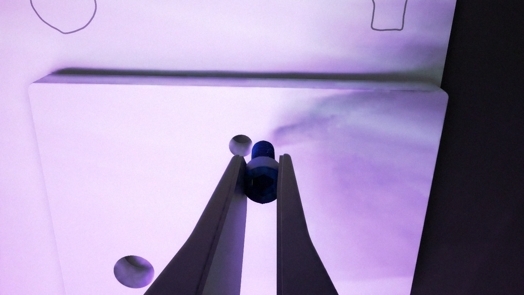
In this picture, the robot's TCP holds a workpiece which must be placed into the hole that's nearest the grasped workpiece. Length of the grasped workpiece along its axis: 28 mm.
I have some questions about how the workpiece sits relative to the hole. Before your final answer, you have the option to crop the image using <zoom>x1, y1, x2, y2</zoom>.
<zoom>210, 100, 320, 210</zoom>
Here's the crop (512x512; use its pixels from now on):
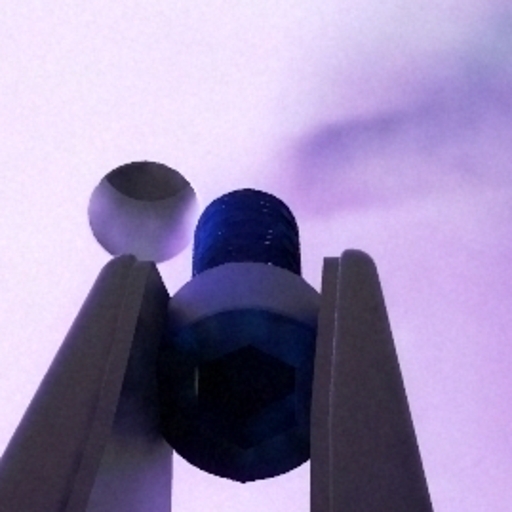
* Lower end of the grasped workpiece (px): (246, 234)
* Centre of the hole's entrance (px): (144, 213)
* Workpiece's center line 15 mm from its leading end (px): (246, 314)
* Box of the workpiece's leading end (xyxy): [194, 185, 299, 283]
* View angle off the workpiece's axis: 22°
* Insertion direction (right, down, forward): [-0.02, -0.38, 0.92]
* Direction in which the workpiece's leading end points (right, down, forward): [0.00, -0.36, 0.93]
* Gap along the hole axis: 9.3 mm
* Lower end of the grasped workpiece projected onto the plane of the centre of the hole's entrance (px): (244, 189)
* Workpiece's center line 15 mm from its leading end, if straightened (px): (250, 319)
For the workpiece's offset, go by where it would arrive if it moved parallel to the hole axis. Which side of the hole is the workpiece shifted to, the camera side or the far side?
The camera side, 2.2 mm.
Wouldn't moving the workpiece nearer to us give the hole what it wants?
No
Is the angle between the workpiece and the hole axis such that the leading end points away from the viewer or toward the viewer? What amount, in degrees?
Away, 1°
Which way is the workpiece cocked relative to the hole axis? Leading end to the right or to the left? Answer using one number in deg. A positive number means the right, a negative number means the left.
1
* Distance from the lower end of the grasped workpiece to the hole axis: 8.3 mm
